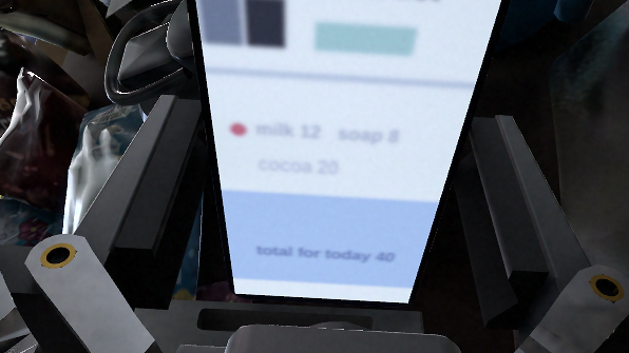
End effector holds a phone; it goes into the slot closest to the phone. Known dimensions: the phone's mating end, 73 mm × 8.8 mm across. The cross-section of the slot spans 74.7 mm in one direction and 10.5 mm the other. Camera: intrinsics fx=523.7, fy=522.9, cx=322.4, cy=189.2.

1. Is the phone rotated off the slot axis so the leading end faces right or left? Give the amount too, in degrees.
0.4° left
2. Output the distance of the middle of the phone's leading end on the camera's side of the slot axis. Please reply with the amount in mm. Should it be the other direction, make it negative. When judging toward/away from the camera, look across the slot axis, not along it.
-1.6
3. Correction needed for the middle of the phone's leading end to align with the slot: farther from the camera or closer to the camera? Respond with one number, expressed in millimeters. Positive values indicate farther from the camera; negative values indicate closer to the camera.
-1.6
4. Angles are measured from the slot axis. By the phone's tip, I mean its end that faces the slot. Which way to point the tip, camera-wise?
Toward the camera.
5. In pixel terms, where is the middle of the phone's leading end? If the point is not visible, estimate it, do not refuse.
(321, 296)
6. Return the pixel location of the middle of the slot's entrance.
(286, 322)
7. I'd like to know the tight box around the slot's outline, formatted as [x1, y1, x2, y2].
[195, 307, 375, 338]
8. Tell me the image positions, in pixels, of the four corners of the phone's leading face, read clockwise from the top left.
(241, 283), (402, 292), (403, 309), (238, 300)
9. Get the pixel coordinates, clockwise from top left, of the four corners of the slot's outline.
(200, 307), (374, 316), (375, 338), (195, 329)
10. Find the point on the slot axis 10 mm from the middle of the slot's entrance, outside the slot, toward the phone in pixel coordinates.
(286, 309)
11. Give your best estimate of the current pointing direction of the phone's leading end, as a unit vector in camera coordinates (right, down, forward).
[-0.05, 0.69, 0.72]
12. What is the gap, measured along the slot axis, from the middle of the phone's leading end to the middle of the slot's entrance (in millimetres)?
17.8
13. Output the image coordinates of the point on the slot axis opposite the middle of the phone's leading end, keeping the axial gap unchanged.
(285, 299)
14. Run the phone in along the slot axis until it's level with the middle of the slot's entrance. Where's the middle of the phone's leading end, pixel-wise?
(319, 320)
